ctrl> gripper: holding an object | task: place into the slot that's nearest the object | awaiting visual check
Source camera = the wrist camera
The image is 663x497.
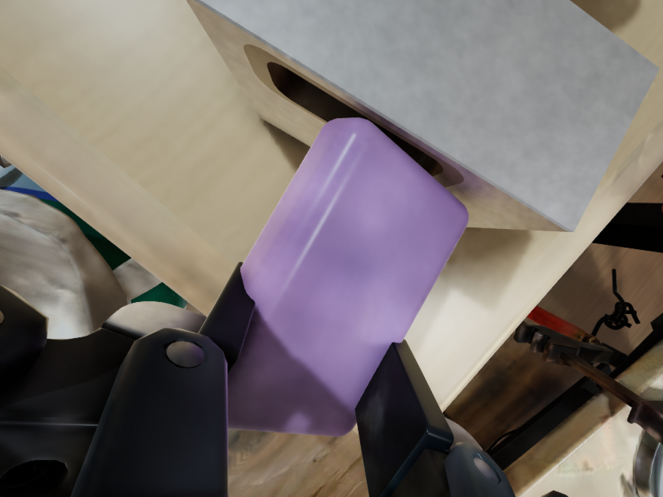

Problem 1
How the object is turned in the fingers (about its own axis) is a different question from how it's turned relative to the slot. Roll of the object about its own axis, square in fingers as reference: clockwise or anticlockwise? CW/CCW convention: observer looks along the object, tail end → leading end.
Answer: clockwise
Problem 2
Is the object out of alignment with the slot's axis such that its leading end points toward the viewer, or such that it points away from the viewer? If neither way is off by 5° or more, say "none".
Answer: none
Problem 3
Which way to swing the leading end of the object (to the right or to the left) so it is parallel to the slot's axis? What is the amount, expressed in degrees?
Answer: left, 1°
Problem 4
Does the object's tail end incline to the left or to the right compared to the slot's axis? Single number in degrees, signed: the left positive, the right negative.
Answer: 1
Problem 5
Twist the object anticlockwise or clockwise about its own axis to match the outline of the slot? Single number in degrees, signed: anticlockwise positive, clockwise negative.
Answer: 27
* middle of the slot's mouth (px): [356, 127]
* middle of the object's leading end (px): [410, 165]
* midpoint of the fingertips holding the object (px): [311, 329]
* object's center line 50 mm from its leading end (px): [319, 323]
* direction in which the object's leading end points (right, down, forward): [0.50, -0.87, 0.03]
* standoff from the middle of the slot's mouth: 2.1 mm
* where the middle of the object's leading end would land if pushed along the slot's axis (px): [413, 158]
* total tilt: 1°
